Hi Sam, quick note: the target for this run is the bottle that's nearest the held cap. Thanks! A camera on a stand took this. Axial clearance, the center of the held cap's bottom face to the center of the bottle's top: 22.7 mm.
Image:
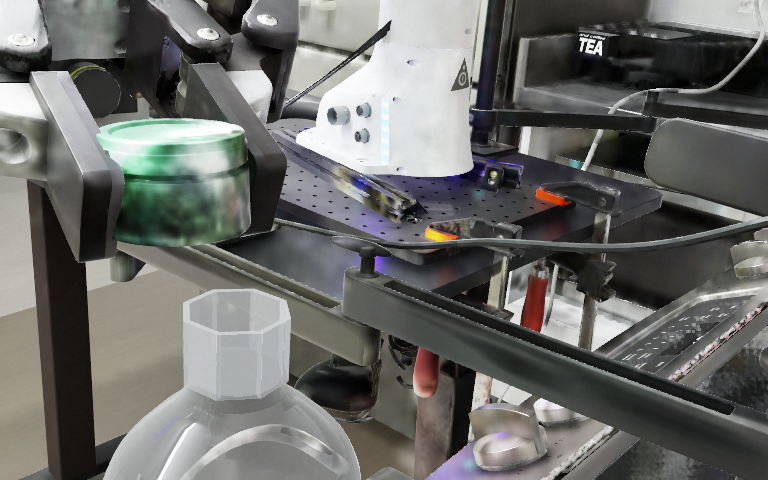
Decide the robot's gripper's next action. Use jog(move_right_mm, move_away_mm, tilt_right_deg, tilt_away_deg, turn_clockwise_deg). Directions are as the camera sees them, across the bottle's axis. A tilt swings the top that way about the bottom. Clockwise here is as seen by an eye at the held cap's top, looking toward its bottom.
jog(12.7, 6.2, 2, -4, 0)
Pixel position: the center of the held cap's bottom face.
[176, 225]
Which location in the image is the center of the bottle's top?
[236, 310]
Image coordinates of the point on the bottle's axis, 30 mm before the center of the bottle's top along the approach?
[237, 183]
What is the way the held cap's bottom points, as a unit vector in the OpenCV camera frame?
[-0.03, 0.96, 0.29]
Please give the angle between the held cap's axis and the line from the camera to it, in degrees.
74
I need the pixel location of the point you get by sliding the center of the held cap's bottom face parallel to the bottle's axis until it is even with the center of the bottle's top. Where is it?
[177, 323]
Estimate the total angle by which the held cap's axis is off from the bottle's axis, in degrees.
4
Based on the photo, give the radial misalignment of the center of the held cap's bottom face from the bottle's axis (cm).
1.42
